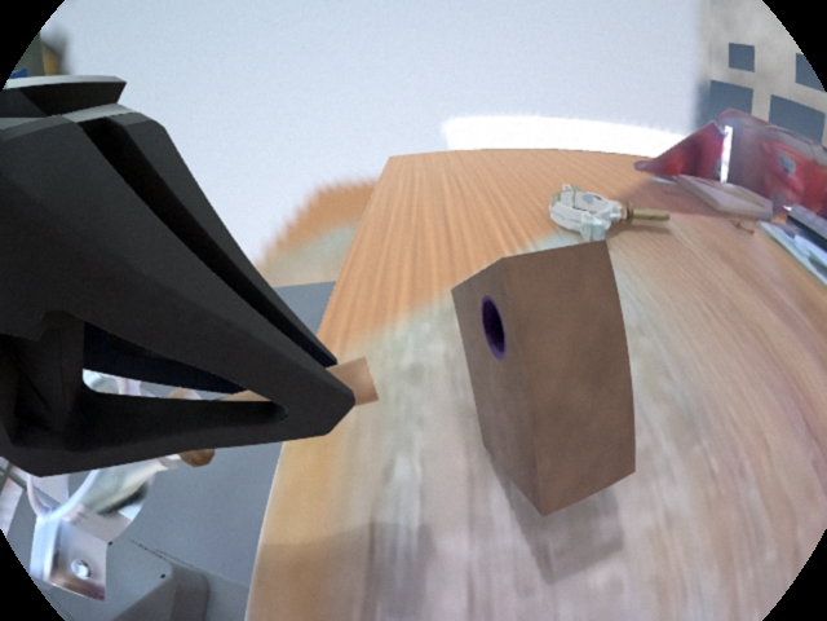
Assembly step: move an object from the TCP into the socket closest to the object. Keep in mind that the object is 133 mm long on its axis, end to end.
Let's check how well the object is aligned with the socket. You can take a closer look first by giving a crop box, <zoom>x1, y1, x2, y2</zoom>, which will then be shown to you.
<zoom>340, 210, 560, 430</zoom>
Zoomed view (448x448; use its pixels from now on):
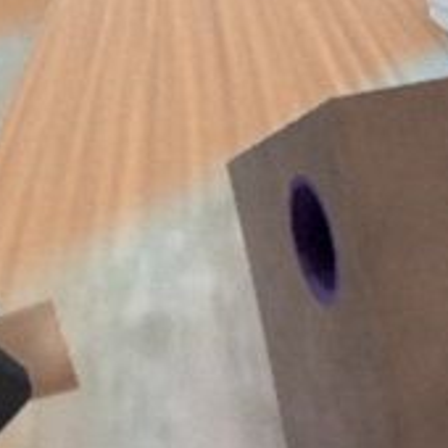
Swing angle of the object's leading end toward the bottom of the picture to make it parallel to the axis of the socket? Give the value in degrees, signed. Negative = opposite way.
5.1
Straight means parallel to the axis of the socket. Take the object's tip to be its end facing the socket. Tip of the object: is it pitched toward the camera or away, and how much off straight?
Away, 4.3°
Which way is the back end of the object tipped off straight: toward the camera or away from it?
The back end is tipped toward the camera.
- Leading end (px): (66, 343)
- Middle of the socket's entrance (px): (312, 241)
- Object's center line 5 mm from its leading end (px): (26, 355)
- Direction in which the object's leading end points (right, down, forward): [0.94, -0.29, 0.17]
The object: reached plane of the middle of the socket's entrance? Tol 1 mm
No
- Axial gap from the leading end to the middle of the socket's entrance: 31.8 mm
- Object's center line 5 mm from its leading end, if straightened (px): (26, 351)
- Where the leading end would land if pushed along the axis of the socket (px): (318, 282)
